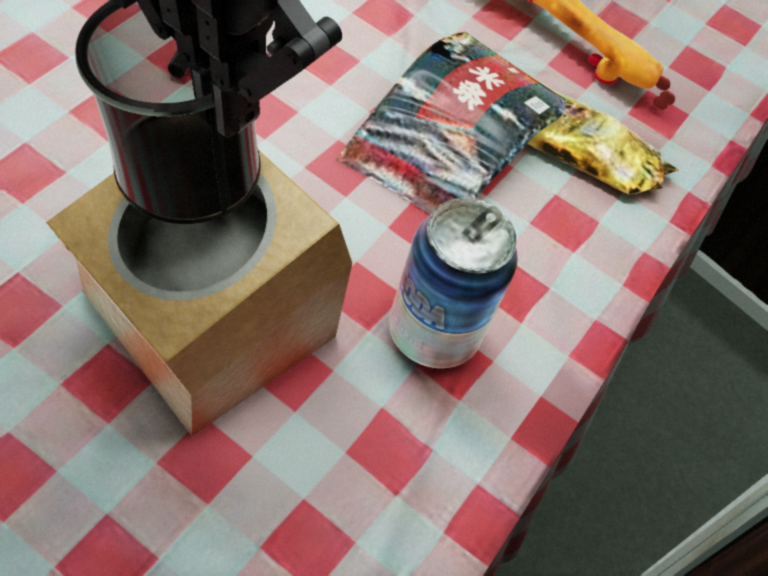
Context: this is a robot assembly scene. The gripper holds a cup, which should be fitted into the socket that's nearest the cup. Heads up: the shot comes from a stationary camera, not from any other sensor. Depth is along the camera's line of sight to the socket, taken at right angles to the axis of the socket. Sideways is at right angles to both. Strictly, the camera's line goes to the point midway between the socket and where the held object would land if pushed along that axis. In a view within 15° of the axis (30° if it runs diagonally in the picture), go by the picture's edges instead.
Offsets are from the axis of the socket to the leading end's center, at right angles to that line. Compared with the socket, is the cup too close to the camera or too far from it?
Too far

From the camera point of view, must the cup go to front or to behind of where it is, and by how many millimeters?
To front, 31 mm

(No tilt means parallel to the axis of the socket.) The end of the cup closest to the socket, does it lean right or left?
It leans left.

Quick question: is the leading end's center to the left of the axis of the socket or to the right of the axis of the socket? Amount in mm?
14 mm right

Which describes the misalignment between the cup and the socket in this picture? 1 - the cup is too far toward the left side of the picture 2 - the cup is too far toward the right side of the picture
2

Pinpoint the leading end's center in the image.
[188, 166]

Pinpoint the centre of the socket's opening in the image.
[192, 224]

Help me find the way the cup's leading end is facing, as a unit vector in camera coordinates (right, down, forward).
[-0.07, 0.53, 0.84]

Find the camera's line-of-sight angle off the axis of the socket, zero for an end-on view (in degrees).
39

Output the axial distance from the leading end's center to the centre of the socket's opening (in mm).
11

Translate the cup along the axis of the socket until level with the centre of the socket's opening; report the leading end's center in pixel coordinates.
[194, 177]
